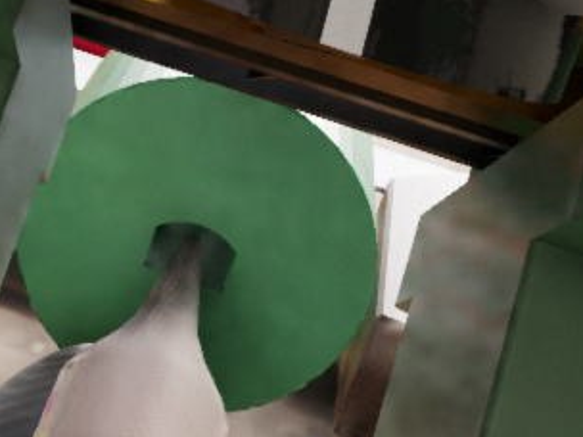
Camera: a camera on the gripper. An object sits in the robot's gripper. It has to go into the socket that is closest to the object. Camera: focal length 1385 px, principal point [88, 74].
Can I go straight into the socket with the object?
Yes. It's lined up and straight, so push it straight in.

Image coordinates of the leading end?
[192, 245]

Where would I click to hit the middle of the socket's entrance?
[192, 252]

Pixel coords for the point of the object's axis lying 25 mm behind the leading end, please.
[172, 311]

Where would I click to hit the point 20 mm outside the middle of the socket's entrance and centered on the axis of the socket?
[177, 304]

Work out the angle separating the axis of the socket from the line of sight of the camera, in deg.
24

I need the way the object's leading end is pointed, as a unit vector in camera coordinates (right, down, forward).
[0.19, -0.27, 0.95]

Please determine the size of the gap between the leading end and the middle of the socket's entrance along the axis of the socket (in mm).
1.0

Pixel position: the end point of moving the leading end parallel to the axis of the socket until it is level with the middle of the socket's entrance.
[193, 243]

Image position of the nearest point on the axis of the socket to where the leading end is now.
[191, 254]

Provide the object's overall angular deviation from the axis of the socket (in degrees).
0
